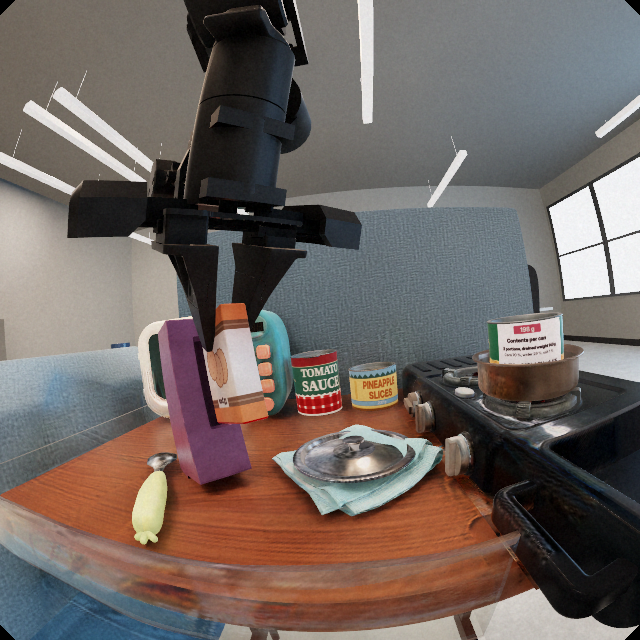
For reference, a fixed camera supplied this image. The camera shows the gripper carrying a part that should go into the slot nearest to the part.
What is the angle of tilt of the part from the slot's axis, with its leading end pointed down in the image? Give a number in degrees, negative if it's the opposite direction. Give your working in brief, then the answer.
Leading end at [218, 372]
30 mm back along its center line: [232, 366]
If it were straight, that would be at [233, 366]
The difference has a component of 0.7 px up in the image
At about 1.57 px/mm, that's 0.7 / 1.57 = 0.4 mm
Its back end leans asin(0.4 / 30) = 1° that way, so its leading end points down in the image
=> 1
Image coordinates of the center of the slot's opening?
[211, 381]
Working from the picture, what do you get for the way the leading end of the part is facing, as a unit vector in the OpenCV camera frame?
[-0.59, 0.29, 0.75]
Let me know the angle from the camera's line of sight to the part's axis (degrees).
20 deg
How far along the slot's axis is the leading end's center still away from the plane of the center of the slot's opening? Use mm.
19.1 mm
